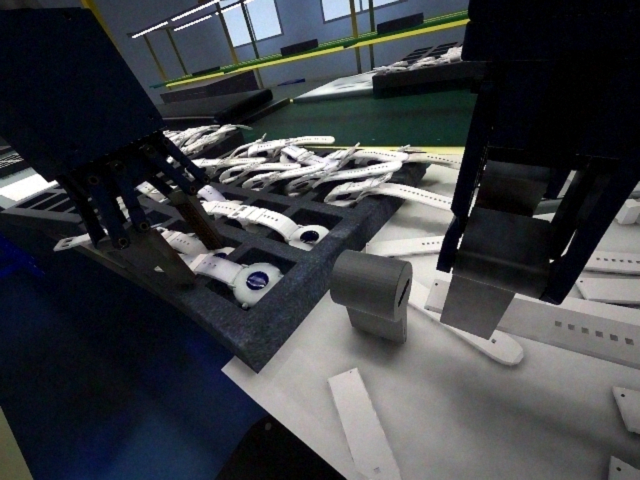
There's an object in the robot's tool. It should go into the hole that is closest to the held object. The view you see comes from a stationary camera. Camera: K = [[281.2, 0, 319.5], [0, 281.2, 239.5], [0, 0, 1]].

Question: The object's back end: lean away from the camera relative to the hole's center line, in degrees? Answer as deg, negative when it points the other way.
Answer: -1

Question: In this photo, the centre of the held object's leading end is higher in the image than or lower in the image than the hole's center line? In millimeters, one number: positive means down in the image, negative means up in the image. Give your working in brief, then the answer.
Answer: Leading end at [429, 293], hole at [404, 291]
Gap along the axis ≈ 15.8 mm
Pushed straight in, it lands at [400, 286]
Its miss has a component of 4.5 px up in the image
Scale that way ≈ 1.7 px/mm
Offset = 4.5 / 1.7 = 2.6 mm
Answer: -2.6
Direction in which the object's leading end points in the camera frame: [-0.84, -0.17, 0.52]
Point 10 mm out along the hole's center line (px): [420, 296]
